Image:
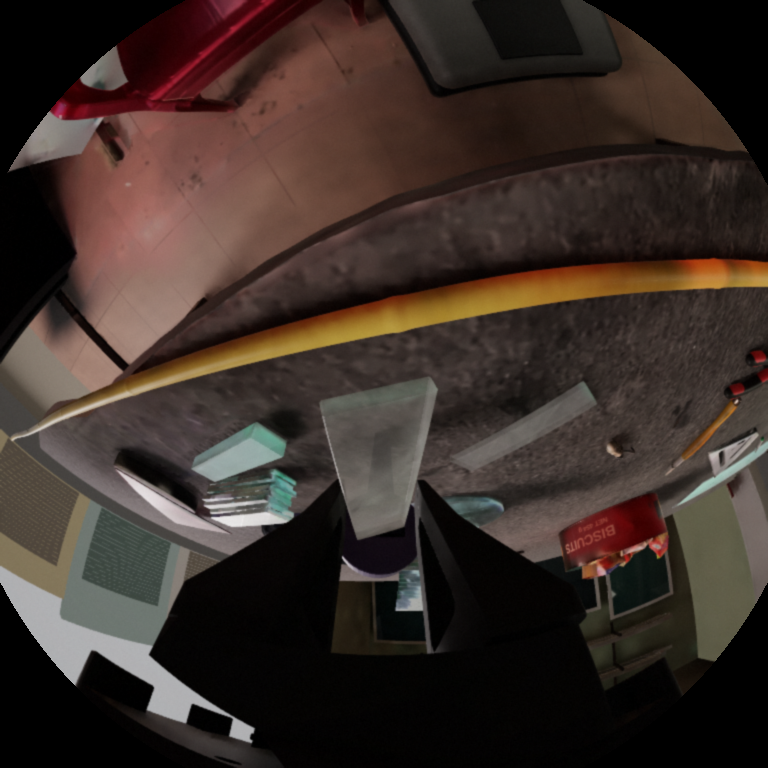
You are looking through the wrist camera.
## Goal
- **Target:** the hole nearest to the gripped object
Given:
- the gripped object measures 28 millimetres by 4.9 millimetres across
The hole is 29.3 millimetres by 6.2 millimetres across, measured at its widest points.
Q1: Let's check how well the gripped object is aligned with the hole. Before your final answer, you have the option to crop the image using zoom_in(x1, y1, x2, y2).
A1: zoom_in(330, 450, 460, 580)
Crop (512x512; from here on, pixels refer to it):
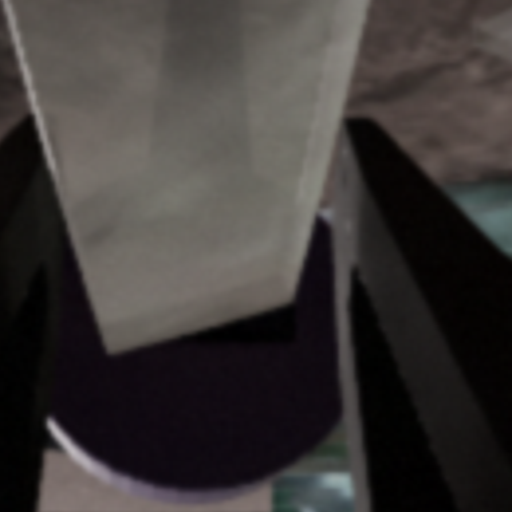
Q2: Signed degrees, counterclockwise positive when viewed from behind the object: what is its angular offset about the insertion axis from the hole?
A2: +18.4
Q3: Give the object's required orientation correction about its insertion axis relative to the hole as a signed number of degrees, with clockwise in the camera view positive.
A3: 18.4°
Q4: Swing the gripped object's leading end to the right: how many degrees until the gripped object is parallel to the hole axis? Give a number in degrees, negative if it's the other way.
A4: -3.4
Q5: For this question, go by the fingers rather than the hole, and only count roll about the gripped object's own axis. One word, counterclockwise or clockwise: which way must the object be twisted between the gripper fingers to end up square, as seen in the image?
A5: clockwise
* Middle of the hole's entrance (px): [196, 321]
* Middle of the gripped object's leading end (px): [196, 315]
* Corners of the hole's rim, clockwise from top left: [97, 296], [295, 304], [295, 343], [95, 335]
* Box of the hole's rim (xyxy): [95, 296, 295, 343]
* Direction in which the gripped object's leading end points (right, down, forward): [-0.01, 0.68, 0.73]
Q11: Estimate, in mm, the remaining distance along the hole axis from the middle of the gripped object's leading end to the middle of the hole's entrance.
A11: Hard to tell from nearly end-on: probably 0 to 19 mm. A side view would settle it.
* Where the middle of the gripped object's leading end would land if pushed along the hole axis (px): [195, 319]
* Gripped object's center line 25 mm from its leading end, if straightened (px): [208, 267]
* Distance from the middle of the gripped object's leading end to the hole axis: 0.2 mm
